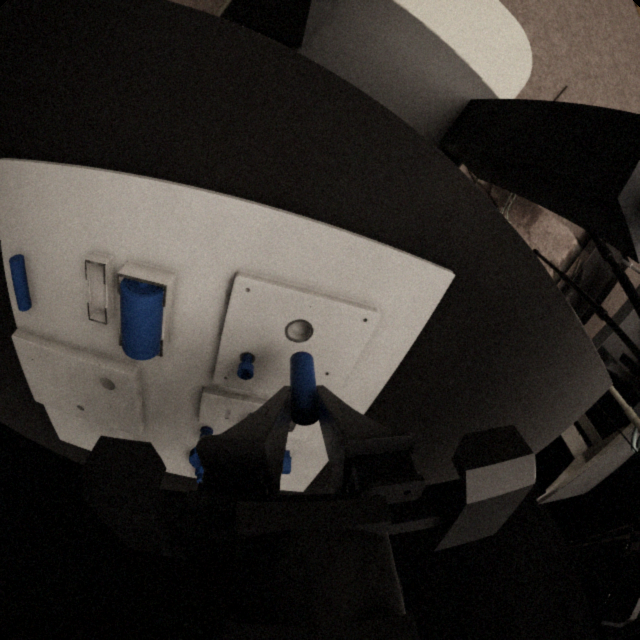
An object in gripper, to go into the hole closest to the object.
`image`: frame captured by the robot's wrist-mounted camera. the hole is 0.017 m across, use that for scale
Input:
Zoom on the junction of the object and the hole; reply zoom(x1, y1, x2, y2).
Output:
zoom(220, 280, 380, 440)
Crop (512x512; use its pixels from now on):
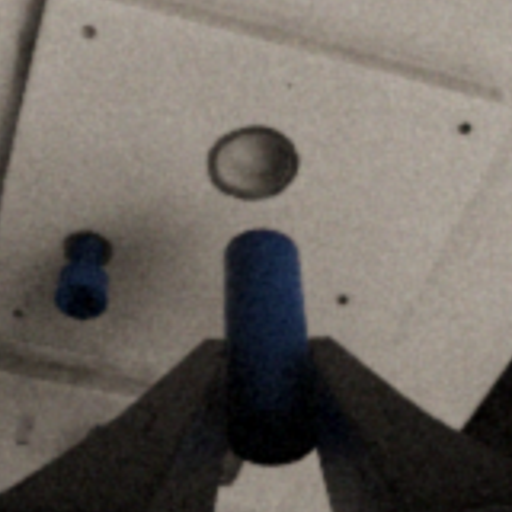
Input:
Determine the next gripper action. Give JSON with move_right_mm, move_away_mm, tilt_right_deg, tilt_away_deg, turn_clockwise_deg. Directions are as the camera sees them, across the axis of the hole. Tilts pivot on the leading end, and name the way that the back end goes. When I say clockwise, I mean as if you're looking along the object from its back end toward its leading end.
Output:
{"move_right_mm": -0.2, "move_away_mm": 0.3, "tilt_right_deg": 1, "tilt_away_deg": 2, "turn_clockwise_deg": 0}
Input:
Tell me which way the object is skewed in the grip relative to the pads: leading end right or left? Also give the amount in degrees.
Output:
1° left
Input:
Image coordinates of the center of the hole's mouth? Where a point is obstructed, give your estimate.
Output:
[252, 164]
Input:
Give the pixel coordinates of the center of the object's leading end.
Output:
[261, 256]
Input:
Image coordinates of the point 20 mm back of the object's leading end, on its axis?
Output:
[264, 323]
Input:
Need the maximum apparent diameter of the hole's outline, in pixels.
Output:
72
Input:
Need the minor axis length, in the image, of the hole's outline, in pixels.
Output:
57
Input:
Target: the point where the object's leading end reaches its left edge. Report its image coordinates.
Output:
[223, 258]
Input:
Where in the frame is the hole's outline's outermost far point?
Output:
[255, 192]
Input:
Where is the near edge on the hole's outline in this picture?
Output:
[250, 134]
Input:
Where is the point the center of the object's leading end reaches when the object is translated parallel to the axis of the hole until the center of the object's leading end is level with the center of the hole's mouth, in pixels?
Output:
[253, 162]
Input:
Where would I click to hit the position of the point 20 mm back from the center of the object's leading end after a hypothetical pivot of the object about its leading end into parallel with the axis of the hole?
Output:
[267, 325]
